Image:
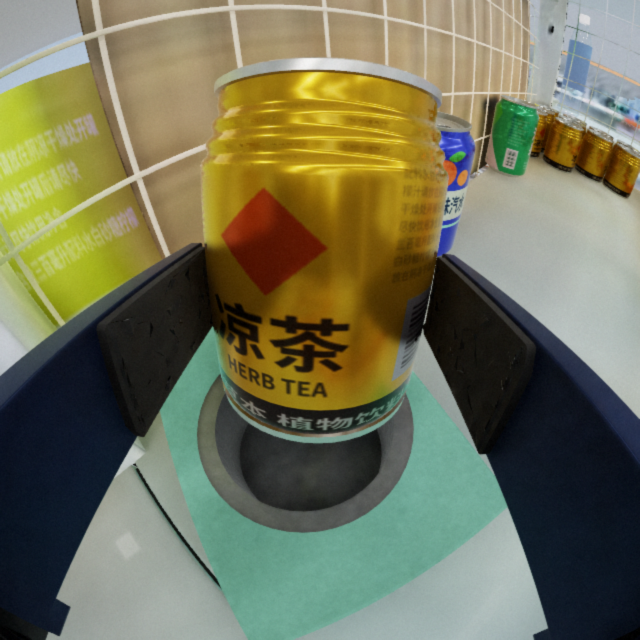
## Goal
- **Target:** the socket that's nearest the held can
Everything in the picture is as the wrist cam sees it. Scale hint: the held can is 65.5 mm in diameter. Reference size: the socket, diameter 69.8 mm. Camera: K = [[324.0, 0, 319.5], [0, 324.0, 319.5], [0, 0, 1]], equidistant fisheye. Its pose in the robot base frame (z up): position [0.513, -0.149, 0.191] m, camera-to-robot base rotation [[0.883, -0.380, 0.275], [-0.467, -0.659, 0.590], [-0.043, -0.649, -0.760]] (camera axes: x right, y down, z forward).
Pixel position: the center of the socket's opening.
(302, 420)
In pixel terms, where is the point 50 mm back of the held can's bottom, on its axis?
(321, 231)
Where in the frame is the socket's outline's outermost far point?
(292, 348)
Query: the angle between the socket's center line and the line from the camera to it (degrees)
23°
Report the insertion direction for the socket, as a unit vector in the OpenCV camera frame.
[0.04, 0.65, 0.76]
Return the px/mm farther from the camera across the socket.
2.4
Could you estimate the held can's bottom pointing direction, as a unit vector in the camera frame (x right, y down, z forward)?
[-0.04, 0.87, 0.49]
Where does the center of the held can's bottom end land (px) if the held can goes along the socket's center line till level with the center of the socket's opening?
(317, 394)
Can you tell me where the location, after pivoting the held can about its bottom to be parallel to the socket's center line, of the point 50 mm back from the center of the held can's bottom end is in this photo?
(303, 261)
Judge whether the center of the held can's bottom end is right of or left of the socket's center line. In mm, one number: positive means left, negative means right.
-7
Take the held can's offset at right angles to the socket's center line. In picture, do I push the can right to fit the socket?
No
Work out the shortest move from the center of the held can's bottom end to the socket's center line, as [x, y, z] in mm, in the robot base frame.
[-10.4, -7.5, 0.0]
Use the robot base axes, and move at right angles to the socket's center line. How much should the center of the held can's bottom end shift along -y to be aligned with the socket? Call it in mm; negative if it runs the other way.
8
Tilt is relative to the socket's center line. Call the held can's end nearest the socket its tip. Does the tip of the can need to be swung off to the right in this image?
Yes.
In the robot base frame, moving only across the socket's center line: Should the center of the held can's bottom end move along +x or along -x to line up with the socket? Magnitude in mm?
-x, 10 mm
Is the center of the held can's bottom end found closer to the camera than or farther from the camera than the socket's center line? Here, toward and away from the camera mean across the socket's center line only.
Farther
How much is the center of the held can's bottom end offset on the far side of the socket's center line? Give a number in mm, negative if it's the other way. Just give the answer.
10
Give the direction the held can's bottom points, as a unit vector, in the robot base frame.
[-0.24, -0.27, -0.93]
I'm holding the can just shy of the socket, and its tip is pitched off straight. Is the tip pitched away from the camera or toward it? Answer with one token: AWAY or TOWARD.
TOWARD
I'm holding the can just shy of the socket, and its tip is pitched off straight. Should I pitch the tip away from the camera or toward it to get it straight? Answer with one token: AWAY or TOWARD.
AWAY
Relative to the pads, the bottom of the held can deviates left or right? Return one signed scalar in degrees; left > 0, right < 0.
0
